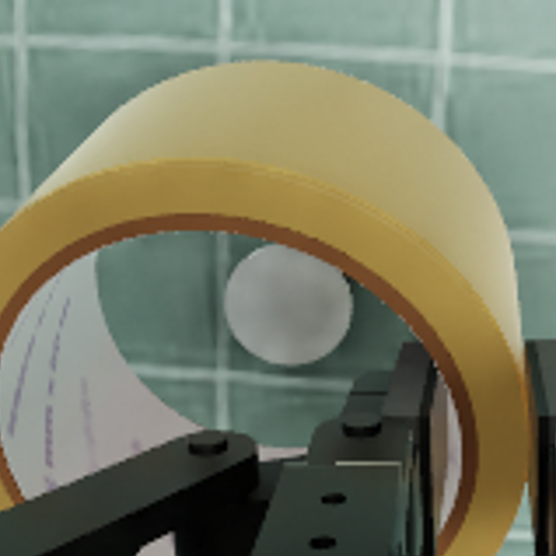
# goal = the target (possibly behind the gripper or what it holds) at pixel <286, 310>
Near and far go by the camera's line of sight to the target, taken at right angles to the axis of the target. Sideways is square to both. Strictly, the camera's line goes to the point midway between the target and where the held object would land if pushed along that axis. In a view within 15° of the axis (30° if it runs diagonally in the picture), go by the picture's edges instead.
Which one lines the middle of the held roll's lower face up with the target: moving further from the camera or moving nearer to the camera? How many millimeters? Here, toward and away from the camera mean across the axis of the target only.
Further, 12 mm
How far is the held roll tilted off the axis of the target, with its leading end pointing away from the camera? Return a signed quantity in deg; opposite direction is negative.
-7
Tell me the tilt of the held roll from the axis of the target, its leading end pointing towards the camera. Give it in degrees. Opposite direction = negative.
7
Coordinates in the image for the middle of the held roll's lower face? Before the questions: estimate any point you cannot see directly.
(274, 293)
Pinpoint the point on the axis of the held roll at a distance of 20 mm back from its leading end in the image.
(257, 343)
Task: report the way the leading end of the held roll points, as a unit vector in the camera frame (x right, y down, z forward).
[0.06, -0.40, 0.91]
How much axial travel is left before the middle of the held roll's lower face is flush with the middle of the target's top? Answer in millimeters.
24 mm
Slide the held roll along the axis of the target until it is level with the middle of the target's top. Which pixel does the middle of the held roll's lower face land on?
(289, 256)
